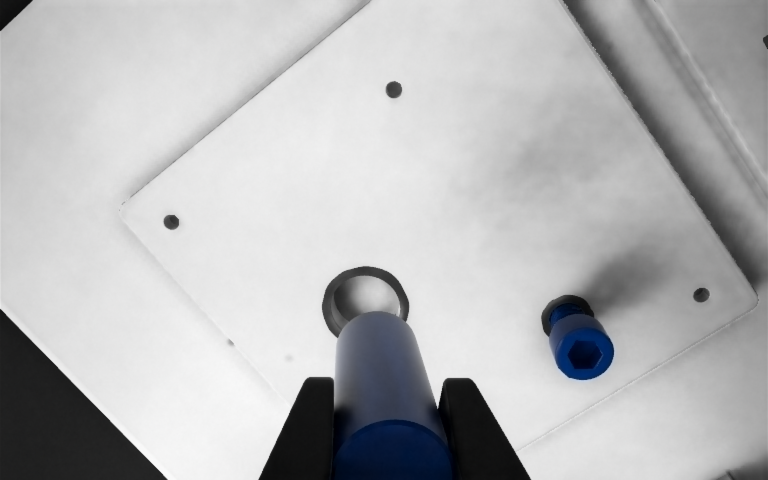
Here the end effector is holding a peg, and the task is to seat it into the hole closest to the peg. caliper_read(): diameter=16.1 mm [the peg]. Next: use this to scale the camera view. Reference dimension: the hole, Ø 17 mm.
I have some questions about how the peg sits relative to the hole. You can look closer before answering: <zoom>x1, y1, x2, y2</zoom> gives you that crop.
<zoom>100, 30, 550, 480</zoom>
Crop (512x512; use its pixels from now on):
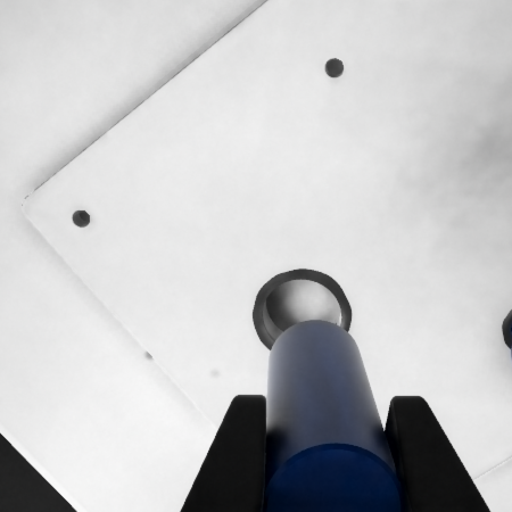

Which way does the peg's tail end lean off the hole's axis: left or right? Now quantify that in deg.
Right, 5 degrees

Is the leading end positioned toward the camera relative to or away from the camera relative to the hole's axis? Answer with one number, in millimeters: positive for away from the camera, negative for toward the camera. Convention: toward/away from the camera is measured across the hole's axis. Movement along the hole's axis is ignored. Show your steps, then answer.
Leading end at [314, 364], hole at [301, 316]
Gap along the axis ≈ 33.8 mm
Pushed straight in, it lands at [323, 291]
Its miss has a component of 27.5 px toward the camera
Scale that way ≈ 4.32 px/mm
Offset = 27.5 / 4.32 = 6.4 mm
Answer: -6.4

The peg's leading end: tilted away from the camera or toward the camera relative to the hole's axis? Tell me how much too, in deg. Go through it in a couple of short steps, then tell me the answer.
If it were straight, the peg would be seen about 27° from end-on
It's seen about 20° from end-on
Its tail end leans 27 - 20 = 7° toward the camera, so its leading end points away from the camera
Answer: Away, 7 degrees

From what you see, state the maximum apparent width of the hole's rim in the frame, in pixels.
79 px

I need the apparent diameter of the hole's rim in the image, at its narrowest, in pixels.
72 px

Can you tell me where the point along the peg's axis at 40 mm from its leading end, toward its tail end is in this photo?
[328, 473]

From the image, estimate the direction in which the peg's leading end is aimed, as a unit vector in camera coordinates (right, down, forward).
[-0.05, -0.18, 0.98]

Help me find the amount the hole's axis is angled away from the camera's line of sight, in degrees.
24 degrees

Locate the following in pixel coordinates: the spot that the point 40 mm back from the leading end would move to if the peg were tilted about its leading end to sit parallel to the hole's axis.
[297, 509]
